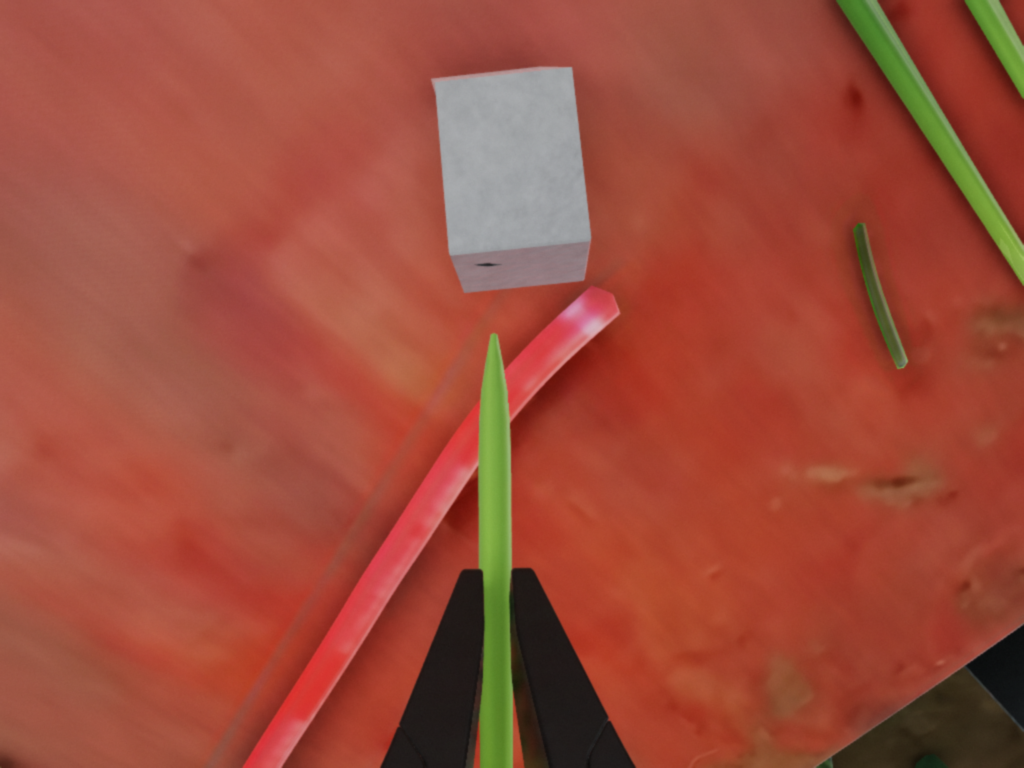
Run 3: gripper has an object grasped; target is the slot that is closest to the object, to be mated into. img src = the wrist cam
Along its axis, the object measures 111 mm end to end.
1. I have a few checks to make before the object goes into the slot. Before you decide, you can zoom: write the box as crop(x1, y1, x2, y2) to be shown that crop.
crop(330, 180, 650, 500)
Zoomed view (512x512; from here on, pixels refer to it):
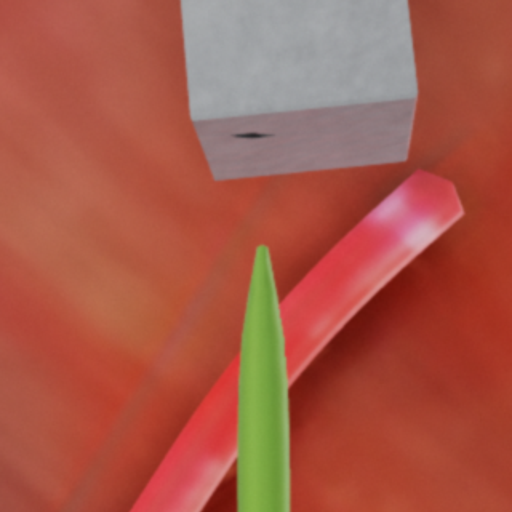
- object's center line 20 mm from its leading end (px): (263, 397)
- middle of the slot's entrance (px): (251, 135)
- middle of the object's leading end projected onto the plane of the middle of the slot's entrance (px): (252, 129)
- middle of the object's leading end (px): (262, 245)
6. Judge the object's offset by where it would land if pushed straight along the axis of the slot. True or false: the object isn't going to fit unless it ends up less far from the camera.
False
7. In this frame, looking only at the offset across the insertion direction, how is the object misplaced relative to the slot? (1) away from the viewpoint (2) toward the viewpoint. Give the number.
2
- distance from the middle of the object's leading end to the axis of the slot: 2 mm
